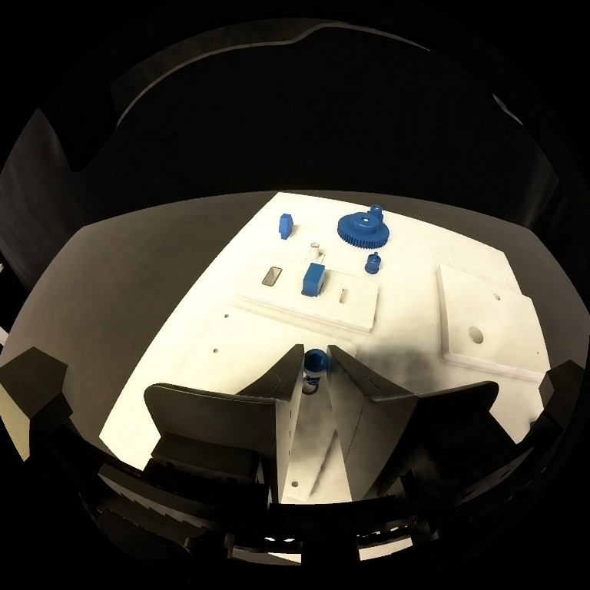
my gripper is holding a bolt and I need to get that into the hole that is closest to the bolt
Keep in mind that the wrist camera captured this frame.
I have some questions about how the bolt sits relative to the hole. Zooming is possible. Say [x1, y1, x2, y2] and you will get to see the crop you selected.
[260, 330, 360, 430]
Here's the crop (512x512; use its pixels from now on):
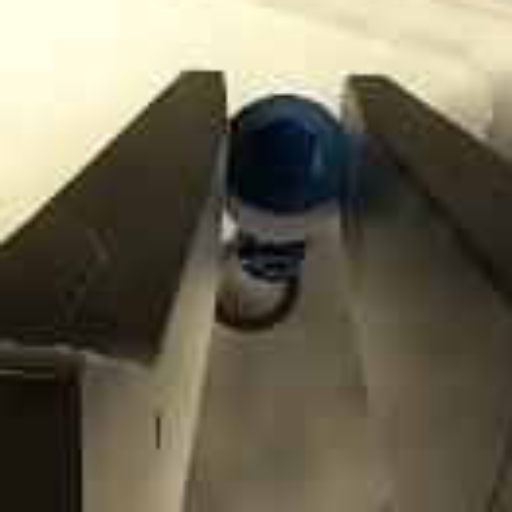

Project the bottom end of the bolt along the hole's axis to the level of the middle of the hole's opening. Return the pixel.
(266, 274)

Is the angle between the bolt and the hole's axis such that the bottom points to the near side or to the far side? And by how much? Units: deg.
Near side, 1.0 deg

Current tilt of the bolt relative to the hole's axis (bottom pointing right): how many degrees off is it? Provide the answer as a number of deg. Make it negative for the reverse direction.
0.0

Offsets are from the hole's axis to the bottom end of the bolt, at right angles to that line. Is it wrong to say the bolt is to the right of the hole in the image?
No

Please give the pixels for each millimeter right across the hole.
8.1

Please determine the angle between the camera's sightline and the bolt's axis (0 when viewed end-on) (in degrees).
18.7 deg

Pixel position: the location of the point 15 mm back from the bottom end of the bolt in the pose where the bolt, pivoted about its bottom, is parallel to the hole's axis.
(277, 205)

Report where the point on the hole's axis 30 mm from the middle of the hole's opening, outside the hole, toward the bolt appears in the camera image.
(258, 202)

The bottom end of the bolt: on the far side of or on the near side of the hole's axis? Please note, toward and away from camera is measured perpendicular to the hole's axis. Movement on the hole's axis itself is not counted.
Far side

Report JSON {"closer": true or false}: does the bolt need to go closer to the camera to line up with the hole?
{"closer": true}

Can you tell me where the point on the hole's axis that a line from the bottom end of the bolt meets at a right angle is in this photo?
(252, 258)

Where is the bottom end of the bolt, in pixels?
(270, 248)

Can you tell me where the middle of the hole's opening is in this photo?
(249, 283)

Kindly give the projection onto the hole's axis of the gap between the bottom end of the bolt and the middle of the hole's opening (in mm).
11 mm

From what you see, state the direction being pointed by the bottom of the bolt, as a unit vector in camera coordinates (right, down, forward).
[0.02, 0.65, 0.76]

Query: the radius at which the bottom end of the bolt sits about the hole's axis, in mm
2 mm
